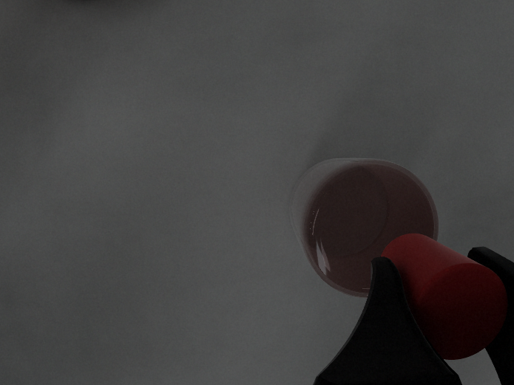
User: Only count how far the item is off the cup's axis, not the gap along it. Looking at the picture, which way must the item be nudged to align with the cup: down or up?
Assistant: Up
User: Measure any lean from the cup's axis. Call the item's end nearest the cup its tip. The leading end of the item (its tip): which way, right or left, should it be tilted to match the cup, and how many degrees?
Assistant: Left, 7°
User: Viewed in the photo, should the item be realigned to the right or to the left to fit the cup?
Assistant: Left
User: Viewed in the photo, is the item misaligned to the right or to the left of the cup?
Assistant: Right
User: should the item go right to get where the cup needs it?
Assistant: no
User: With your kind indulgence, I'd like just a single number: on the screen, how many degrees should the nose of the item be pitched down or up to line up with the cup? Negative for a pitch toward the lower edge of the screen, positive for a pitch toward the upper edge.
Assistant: +2°
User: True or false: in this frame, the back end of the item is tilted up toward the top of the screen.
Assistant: True
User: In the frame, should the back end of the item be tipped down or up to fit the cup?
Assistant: down
